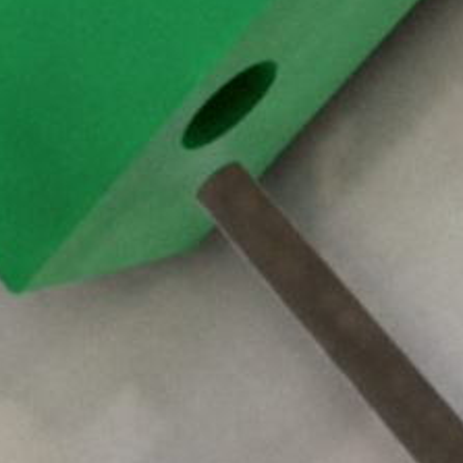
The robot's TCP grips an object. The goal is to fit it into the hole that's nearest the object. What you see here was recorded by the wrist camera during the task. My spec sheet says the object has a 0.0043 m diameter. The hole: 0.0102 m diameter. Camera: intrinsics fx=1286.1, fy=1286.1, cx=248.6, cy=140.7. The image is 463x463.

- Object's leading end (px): [218, 181]
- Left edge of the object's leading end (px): [196, 200]
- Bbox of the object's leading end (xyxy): [195, 161, 241, 201]
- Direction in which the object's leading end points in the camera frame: [-0.62, -0.71, 0.34]

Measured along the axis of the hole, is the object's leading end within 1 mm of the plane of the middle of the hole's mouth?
No
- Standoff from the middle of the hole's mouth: 6.1 mm
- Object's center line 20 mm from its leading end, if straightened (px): [399, 384]
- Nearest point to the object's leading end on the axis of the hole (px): [278, 158]
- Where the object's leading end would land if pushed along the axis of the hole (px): [167, 124]

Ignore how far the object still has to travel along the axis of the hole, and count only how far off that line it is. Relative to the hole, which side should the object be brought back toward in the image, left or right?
Right

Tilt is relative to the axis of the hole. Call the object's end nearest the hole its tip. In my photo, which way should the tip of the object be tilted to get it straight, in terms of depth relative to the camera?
Toward the camera

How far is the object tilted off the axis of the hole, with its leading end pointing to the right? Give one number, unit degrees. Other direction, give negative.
1

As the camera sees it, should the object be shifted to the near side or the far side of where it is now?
the far side

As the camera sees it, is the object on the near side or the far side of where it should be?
the near side
